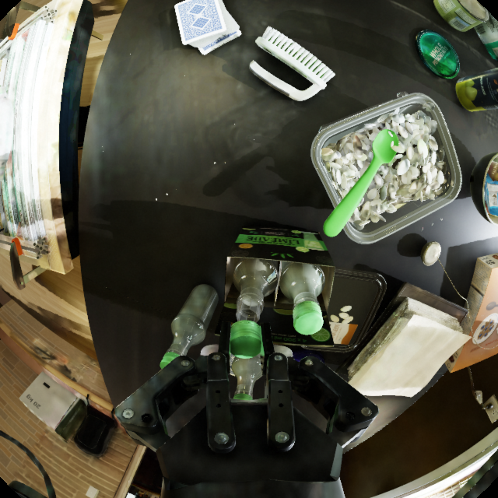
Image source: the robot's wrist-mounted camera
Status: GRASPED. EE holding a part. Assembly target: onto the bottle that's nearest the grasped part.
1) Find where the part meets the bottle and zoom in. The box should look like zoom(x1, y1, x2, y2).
zoom(200, 280, 300, 380)
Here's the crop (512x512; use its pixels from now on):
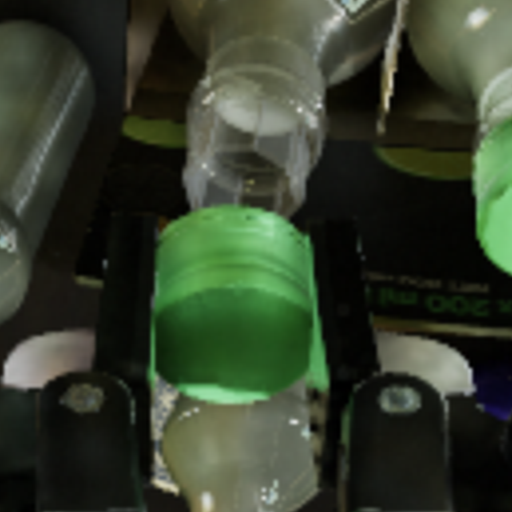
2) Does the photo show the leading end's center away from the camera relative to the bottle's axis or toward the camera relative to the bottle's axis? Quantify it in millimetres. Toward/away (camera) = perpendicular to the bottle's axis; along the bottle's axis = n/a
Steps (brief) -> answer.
Leading end at [229, 266], bottle at [242, 190]
Gap along the axis ≈ 18.8 mm
Pushed straight on, it lands at [244, 190]
Its miss has a component of 0.9 px toward the camera
Scale that way ≈ 4.64 px/mm
Offset = 0.9 / 4.64 = 0.2 mm
Answer: 0.2 mm toward
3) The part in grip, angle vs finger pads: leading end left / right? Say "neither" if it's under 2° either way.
neither
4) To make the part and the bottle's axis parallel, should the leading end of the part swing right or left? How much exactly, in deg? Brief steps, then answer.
Leading end at [229, 266]
10 mm back along its center line: [231, 312]
If it were straight, that would be at [220, 311]
The difference has a component of 11.0 px right
At about 6.87 px/mm, that's 11.0 / 6.87 = 1.6 mm
Its rear end leans asin(1.6 / 10) = 9° that way, so its leading end points left
Answer: 9° right
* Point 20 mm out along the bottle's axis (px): [225, 272]
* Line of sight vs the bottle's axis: 40°
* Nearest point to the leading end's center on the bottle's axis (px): [227, 266]
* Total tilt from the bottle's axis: 9°
